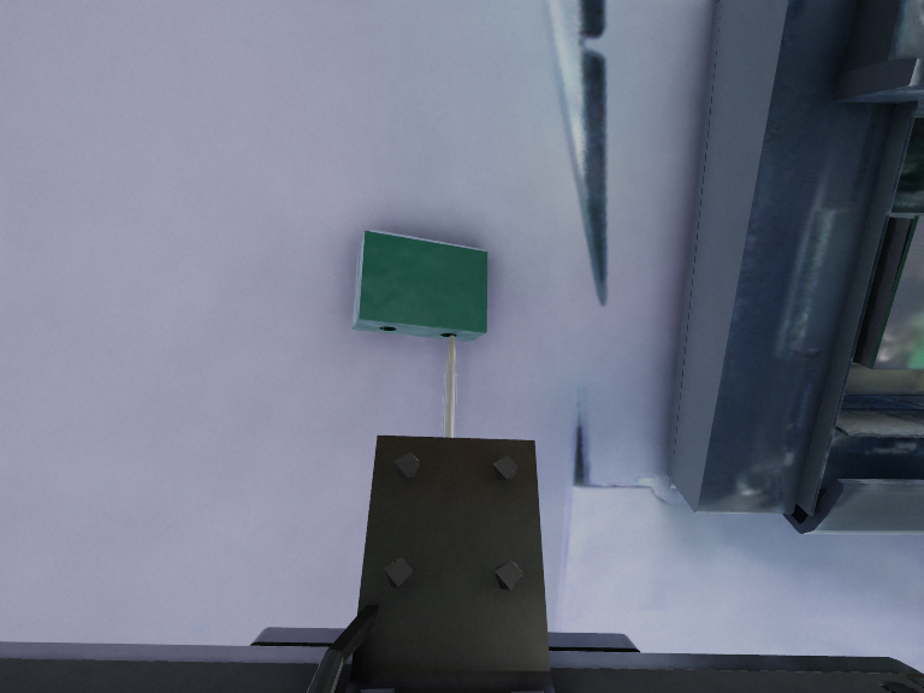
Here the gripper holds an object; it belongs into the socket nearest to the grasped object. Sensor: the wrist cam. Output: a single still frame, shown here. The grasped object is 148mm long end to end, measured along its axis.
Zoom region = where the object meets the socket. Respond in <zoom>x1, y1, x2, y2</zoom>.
<zoom>400, 300, 530, 430</zoom>
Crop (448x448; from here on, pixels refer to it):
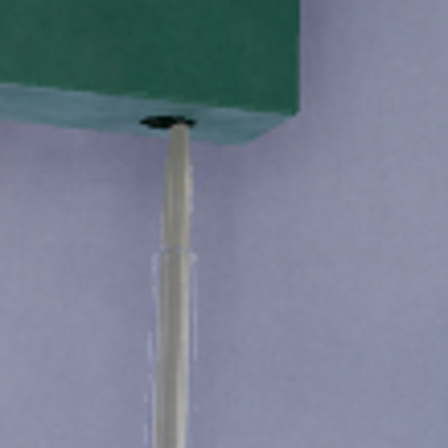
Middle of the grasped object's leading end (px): (179, 127)
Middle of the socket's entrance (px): (168, 123)
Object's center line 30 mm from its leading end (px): (171, 382)
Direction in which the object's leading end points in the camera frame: [0.02, -0.91, 0.42]
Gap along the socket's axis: 1.0 mm

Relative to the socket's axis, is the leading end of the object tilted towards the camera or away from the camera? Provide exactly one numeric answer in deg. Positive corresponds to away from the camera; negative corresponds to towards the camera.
13

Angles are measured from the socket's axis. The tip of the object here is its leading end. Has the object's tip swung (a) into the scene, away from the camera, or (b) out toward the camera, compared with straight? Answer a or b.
a

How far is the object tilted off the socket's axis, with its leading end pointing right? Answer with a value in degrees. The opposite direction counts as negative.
0

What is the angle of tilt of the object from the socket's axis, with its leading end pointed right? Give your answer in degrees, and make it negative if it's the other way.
0
